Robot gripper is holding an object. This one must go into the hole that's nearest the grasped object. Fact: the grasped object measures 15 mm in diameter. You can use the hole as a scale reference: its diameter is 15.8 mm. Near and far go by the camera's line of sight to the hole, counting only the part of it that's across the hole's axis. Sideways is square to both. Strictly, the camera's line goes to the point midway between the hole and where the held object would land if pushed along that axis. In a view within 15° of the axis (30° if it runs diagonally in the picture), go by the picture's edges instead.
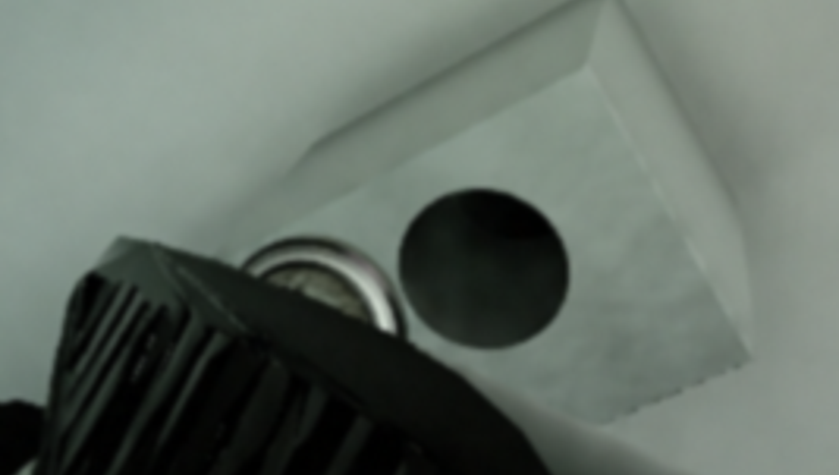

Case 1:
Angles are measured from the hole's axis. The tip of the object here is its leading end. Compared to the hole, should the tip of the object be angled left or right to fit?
Left.

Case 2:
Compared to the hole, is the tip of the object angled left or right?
Right.

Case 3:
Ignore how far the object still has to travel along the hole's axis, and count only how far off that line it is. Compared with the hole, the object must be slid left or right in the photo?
Right

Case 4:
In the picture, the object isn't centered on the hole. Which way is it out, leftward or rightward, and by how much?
Leftward, 10.5 mm
